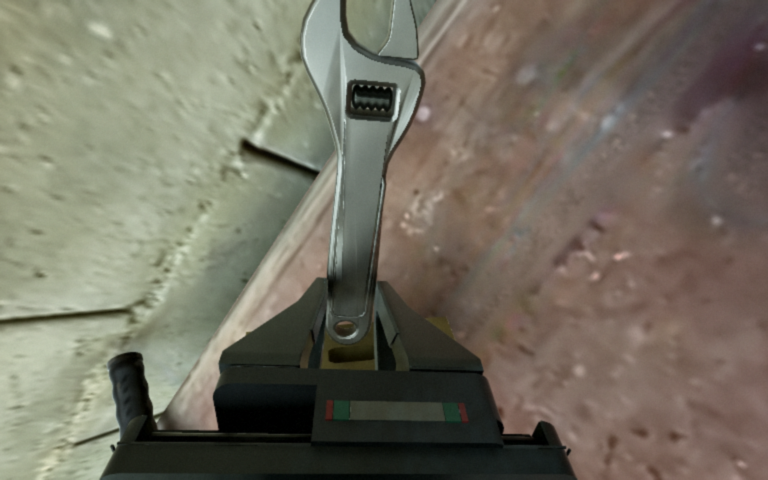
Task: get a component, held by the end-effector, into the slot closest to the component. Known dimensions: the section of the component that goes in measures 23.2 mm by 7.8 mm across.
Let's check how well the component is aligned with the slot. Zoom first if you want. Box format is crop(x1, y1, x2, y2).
crop(240, 190, 450, 400)
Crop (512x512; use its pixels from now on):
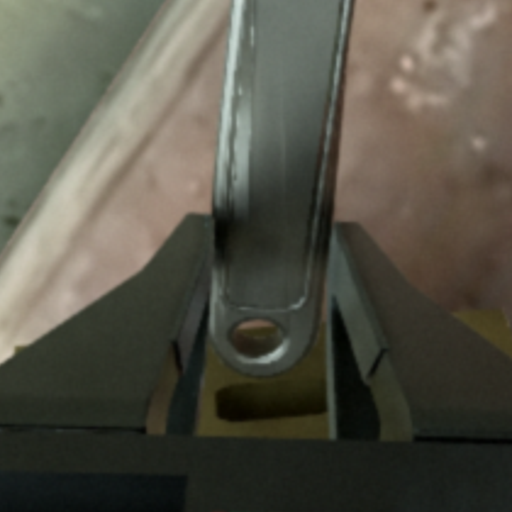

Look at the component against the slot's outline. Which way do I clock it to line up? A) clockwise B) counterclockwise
B

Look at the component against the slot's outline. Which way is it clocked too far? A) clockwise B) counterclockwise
A
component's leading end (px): (258, 370)
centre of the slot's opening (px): (275, 399)
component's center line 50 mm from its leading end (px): (277, 178)
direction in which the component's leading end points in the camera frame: [-0.12, 0.84, 0.53]
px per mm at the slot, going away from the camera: 3.7
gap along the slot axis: 7.5 mm
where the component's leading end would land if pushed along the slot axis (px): (259, 394)
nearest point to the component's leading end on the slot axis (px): (275, 375)
